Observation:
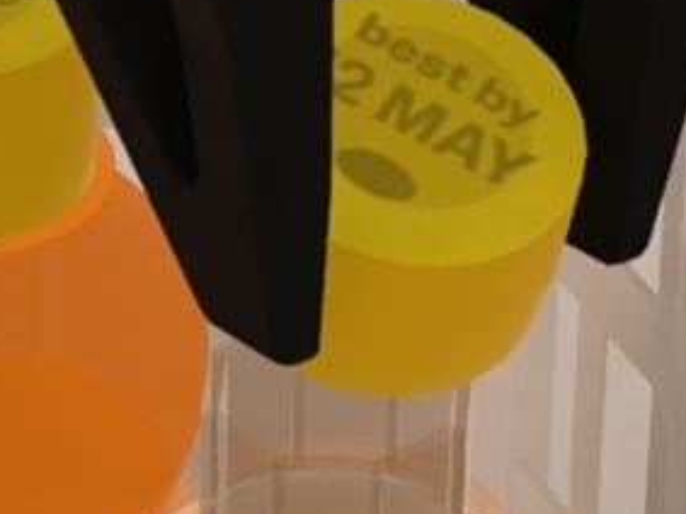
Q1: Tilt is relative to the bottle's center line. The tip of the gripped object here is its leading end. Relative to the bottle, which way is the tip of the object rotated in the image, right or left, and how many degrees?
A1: Left, 9 degrees

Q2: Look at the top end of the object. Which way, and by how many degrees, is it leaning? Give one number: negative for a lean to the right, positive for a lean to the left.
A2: -9°

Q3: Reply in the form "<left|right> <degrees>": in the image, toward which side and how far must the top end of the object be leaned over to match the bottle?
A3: left 9

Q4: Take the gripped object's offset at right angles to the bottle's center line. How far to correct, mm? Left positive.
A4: 2.9 mm

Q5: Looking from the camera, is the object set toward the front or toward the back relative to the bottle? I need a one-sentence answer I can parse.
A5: It is set toward the back.

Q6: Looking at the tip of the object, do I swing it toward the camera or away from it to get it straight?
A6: Toward

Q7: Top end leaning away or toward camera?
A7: toward

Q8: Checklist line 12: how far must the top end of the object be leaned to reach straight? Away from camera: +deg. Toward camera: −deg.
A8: 19°
